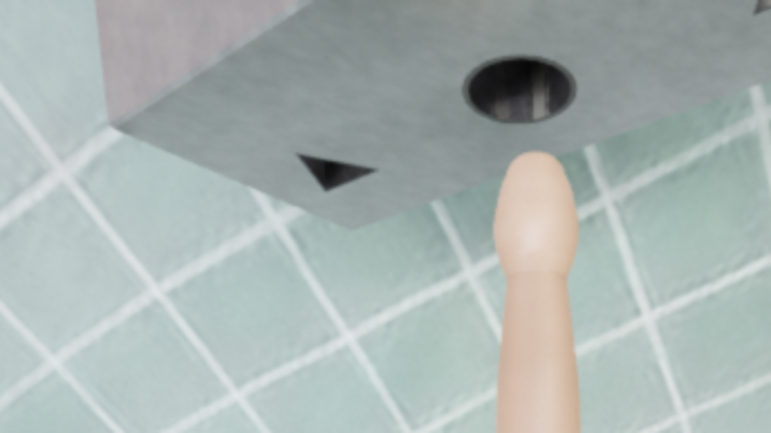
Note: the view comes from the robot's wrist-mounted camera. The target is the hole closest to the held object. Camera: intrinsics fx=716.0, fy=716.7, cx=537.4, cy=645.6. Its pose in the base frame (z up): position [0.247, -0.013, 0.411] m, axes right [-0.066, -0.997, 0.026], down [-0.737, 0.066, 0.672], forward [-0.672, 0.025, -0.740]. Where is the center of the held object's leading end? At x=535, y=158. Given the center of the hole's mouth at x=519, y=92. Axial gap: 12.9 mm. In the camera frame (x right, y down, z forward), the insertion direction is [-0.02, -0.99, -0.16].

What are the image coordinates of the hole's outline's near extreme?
x=518, y=59
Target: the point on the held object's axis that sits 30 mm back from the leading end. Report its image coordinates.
x=537, y=350
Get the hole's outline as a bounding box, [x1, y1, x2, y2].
[468, 59, 570, 120]
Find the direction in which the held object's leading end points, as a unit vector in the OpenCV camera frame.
[-0.01, -0.98, -0.21]
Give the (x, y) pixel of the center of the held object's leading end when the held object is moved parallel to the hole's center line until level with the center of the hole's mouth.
x=533, y=71
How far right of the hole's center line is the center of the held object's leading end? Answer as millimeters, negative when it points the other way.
2.4
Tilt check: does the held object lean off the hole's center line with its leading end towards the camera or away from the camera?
Towards
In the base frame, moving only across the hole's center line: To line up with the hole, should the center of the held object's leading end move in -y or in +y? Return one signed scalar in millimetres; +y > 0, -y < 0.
2.5
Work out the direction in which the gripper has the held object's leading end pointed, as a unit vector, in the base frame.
[0.86, -0.06, -0.50]
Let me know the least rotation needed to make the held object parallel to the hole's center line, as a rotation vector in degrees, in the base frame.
[1, 3, 1]
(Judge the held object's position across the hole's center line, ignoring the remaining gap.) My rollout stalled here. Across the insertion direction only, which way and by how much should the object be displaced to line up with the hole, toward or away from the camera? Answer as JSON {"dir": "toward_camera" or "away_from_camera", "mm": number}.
{"dir": "away_from_camera", "mm": 5.4}
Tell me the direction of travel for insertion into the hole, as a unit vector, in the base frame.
[0.84, -0.05, -0.54]
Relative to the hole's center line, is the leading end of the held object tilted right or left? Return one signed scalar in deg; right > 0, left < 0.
1
